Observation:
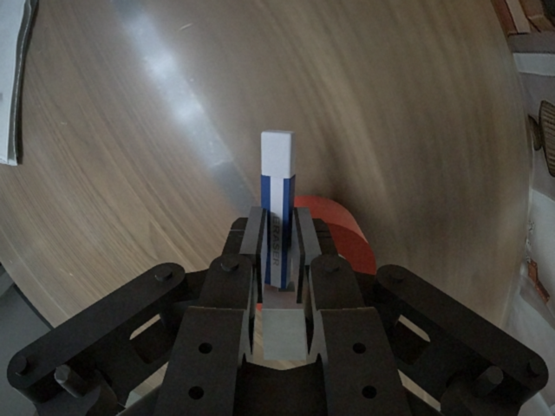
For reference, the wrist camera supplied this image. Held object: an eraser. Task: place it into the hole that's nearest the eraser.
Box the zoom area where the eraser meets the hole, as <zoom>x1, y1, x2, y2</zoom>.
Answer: <zoom>220, 190, 340, 310</zoom>
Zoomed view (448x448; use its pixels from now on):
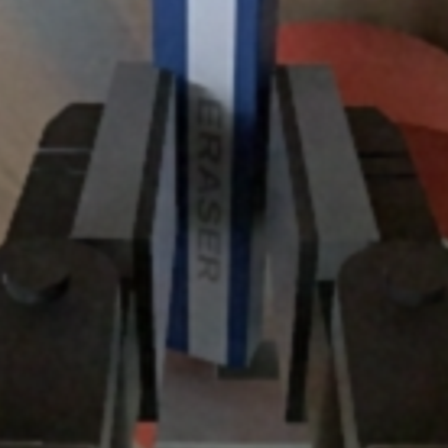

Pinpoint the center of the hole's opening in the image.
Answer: [263, 359]

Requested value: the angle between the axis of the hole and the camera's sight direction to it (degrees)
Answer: 47°

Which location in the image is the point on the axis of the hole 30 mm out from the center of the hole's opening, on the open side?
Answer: [272, 178]

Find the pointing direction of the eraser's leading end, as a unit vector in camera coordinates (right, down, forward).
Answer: [-0.01, 0.89, 0.45]

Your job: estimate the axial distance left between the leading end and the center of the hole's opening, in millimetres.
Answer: 2.6 mm

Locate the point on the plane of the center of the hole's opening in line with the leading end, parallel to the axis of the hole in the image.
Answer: [211, 357]

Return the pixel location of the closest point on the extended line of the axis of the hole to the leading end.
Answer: [264, 345]

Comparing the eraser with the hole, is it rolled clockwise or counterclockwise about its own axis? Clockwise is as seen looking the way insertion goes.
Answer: Clockwise

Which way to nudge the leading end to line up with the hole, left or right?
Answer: Right

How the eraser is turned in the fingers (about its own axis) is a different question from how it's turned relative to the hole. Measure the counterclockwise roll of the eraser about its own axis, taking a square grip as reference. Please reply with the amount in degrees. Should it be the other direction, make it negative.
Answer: -22

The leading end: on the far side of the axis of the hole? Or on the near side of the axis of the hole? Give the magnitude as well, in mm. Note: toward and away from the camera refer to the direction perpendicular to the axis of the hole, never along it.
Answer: Far side, 0.2 mm

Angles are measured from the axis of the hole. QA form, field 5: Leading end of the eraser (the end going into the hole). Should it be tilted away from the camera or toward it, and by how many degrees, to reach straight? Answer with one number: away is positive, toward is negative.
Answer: -2°

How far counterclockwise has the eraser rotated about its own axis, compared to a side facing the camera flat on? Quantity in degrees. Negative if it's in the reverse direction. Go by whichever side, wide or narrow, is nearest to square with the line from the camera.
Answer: -22

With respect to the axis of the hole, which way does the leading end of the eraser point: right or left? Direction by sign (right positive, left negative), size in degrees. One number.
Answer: 0
